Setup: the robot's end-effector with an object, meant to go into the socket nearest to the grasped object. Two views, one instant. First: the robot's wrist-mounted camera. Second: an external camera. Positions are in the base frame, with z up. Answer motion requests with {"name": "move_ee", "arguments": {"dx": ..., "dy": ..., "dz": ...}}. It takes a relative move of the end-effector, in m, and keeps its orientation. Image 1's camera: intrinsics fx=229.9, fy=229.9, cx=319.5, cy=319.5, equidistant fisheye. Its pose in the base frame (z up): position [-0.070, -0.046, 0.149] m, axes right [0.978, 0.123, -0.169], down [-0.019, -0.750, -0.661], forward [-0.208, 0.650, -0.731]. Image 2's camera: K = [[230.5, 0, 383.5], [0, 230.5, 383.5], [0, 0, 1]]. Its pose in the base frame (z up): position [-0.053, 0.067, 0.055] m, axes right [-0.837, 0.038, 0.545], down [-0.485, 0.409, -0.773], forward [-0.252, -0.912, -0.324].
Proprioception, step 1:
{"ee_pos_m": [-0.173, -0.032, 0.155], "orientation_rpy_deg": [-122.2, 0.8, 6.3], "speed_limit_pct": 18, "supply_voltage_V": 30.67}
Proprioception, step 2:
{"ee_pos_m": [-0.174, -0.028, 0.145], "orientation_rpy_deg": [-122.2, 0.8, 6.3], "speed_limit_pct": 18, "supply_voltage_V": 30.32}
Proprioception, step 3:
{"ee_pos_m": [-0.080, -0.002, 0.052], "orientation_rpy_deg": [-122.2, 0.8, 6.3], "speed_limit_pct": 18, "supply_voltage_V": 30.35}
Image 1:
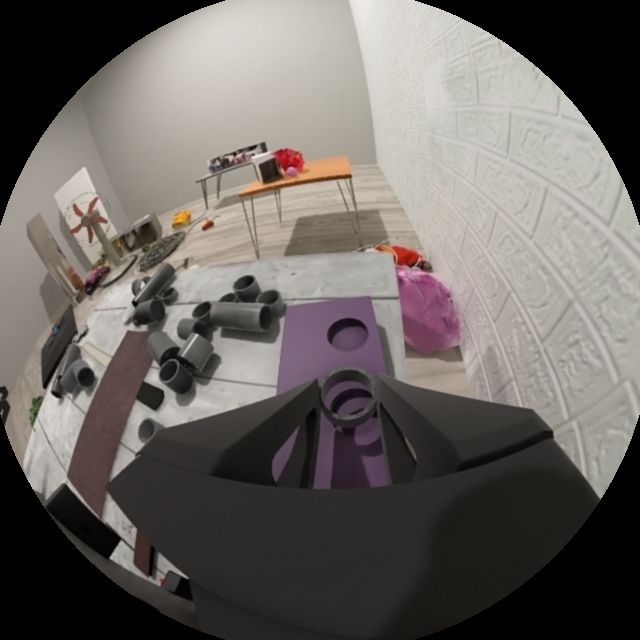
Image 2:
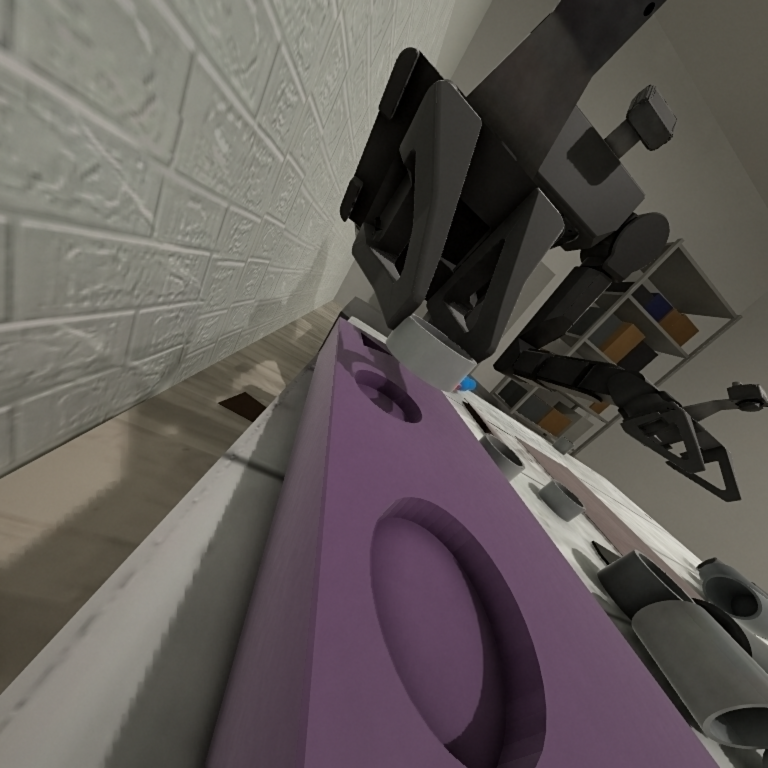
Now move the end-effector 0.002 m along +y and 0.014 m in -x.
{"name": "move_ee", "arguments": {"dx": -0.014, "dy": 0.002, "dz": 0.000}}

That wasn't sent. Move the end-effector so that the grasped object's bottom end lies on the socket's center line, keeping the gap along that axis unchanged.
{"name": "move_ee", "arguments": {"dx": 0.002, "dy": 0.000, "dz": 0.000}}

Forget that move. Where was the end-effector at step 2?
[-0.174, -0.028, 0.145]

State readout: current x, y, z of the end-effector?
[-0.080, -0.002, 0.052]
